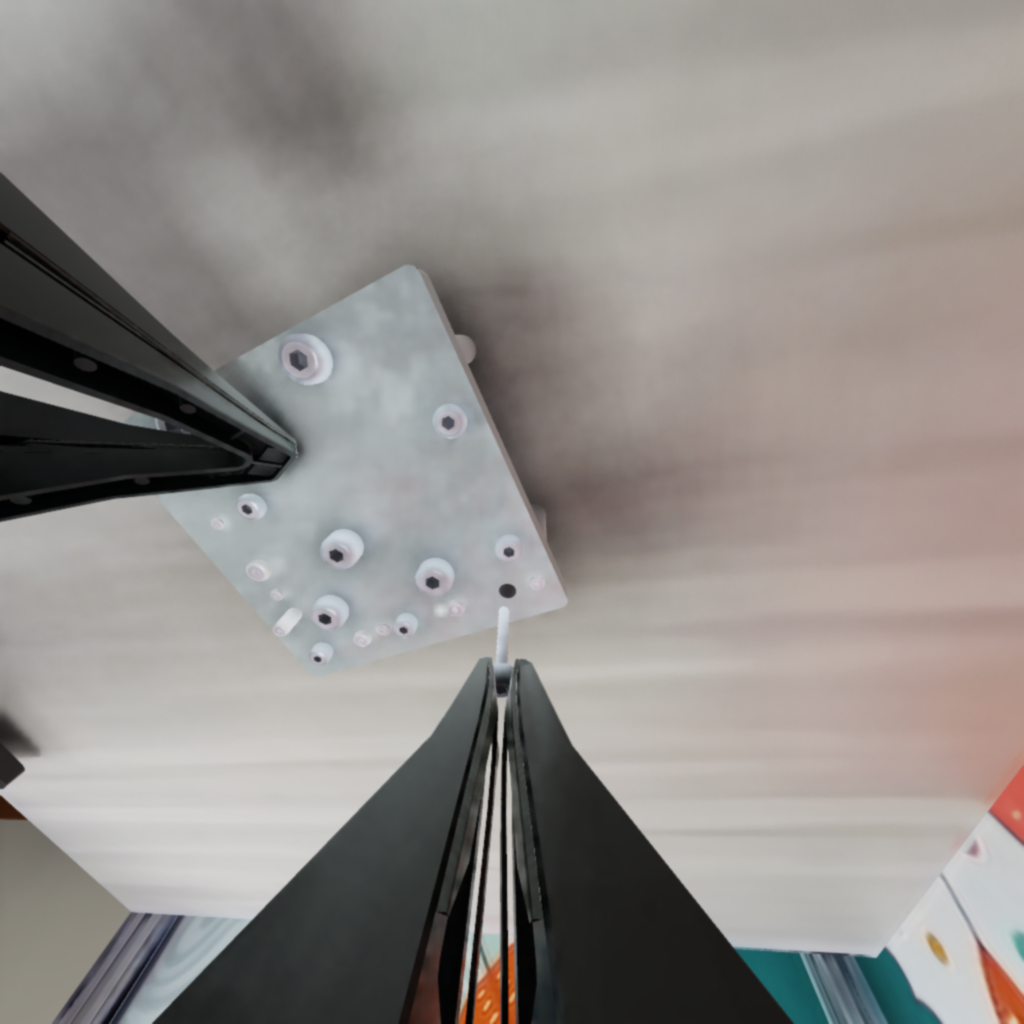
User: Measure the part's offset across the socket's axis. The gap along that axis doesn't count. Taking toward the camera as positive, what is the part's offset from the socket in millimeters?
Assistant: 4.3 mm
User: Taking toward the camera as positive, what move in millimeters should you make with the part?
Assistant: -4.3 mm
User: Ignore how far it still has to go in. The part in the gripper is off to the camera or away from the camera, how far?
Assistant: To the camera, 4.3 mm.
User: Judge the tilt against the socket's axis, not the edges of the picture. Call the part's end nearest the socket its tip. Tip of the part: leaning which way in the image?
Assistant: Left
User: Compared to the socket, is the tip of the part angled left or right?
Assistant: Left.
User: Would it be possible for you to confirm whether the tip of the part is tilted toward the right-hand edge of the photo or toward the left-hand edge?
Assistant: It is tilted toward the left-hand edge.
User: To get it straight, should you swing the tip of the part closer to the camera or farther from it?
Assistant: farther
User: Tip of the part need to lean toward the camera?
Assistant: No
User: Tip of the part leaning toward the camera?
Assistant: Yes
